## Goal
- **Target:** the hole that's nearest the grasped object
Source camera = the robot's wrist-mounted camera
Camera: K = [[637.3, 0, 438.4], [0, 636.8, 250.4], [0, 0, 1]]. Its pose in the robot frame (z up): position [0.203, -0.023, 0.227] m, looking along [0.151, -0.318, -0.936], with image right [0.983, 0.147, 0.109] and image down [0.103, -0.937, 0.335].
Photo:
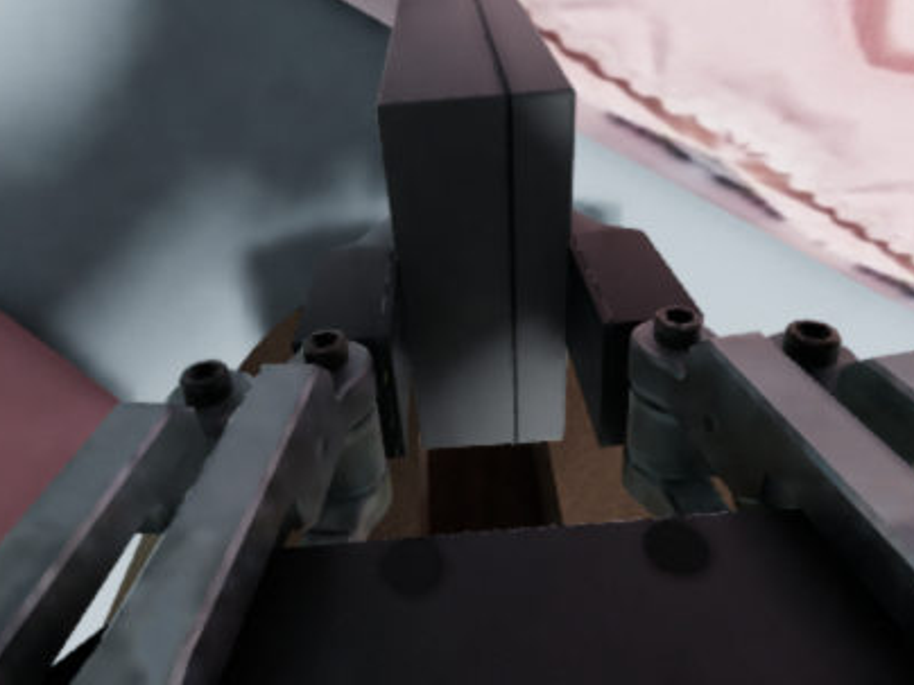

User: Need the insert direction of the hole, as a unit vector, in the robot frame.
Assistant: [0.24, -0.92, -0.31]
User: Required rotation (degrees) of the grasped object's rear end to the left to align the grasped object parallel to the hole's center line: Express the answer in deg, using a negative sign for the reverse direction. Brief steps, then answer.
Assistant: Leading end at [478, 319]
50 mm back along its center line: [468, 129]
If it were straight, that would be at [472, 140]
The difference has a component of 4.3 px to the left
At about 4.92 px/mm, that's 4.3 / 4.92 = 0.9 mm
Its rear end leans asin(0.9 / 50) = 1° that way, so its leading end points to the right
Answer: -1
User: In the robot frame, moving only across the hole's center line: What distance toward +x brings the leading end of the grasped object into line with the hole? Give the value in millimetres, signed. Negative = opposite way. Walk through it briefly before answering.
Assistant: Move to the right ≈ -0.4 mm, along [0.97, 0.20, 0.15]
Move away from the viewer ≈ -22.2 mm, along [0.08, 0.33, -0.94]
x: -0.4 × 0.97 + -22.2 × 0.08 = -2.2 mm
Answer: -2.2
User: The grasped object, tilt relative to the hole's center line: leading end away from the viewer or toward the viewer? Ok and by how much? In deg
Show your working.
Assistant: If it were straight, the grasped object would be seen about 46° from end-on
It's seen about 52° from end-on
Its rear end leans 52 - 46 = 6° away from the viewer, so its leading end points toward the viewer
Answer: Toward, 6 degrees
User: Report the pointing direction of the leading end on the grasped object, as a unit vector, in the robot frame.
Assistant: [0.24, -0.95, -0.20]
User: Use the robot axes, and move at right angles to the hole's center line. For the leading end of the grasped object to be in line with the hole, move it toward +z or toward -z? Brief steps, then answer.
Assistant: Move to the right ≈ -0.4 mm, along [0.97, 0.20, 0.15]
Move away from the viewer ≈ -22.2 mm, along [0.08, 0.33, -0.94]
z: -0.4 × 0.15 + -22.2 × -0.94 = 20.8 mm
Answer: +z
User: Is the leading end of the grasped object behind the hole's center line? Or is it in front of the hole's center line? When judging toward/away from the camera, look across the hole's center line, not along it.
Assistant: Behind
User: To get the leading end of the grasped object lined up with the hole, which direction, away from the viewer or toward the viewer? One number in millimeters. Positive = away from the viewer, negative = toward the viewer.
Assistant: -22.2
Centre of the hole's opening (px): [481, 421]
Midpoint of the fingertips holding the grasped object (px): [473, 215]
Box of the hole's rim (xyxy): [418, 299, 578, 609]
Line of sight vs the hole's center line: 37 degrees
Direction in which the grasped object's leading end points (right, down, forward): [0.08, 0.85, 0.53]
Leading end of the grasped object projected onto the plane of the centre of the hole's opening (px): [480, 350]
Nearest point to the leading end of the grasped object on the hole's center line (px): [479, 390]
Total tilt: 6 degrees
